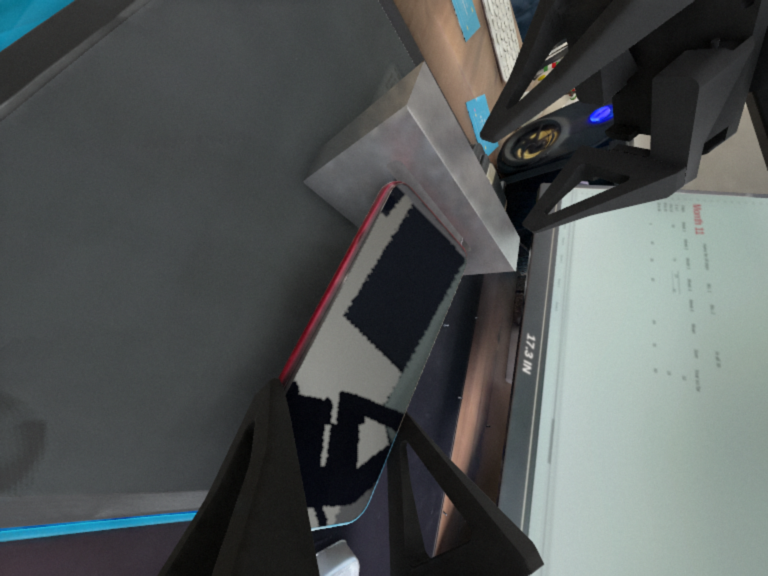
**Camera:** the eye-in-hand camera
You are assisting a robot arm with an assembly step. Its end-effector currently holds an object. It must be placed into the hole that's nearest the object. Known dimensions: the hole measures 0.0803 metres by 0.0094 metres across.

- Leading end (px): (436, 219)
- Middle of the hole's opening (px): (435, 214)
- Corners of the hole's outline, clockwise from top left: (384, 165), (398, 157), (472, 250), (459, 252)
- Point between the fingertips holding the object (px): (344, 403)
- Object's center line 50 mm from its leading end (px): (401, 297)
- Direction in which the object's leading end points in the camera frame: [0.42, -0.89, 0.18]
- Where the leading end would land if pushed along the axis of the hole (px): (437, 218)
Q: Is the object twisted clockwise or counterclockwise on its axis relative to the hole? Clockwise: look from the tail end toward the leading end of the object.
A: Counterclockwise
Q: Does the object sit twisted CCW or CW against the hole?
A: It sits twisted 2° CCW.
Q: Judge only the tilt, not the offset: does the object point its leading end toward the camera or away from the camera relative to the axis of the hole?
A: Toward
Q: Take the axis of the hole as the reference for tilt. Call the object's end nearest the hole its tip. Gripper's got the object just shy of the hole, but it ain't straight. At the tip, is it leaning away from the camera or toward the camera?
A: Toward
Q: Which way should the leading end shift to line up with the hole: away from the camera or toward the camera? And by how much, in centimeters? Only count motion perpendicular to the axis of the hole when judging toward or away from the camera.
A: Toward, 0.25 cm
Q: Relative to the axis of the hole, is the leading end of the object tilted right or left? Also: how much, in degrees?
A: Right, 8 degrees
